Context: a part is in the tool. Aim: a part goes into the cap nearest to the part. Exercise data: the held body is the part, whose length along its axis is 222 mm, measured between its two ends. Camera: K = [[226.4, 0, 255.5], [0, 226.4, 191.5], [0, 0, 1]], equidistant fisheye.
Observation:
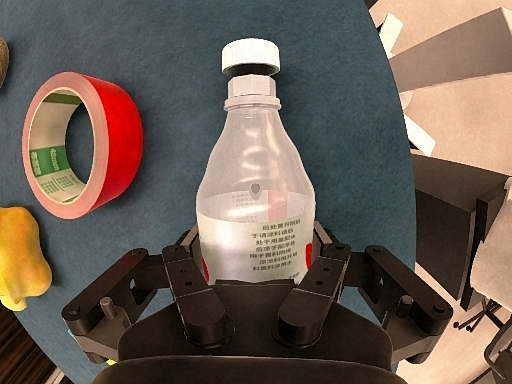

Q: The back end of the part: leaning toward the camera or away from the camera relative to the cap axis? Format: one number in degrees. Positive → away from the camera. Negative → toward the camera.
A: -2.4
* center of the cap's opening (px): [251, 70]
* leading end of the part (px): [251, 81]
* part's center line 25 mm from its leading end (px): [252, 124]
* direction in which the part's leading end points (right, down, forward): [-0.03, -0.98, -0.21]
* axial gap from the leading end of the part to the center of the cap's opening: 5.5 mm
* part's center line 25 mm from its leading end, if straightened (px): [253, 124]
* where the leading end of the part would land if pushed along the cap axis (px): [251, 72]
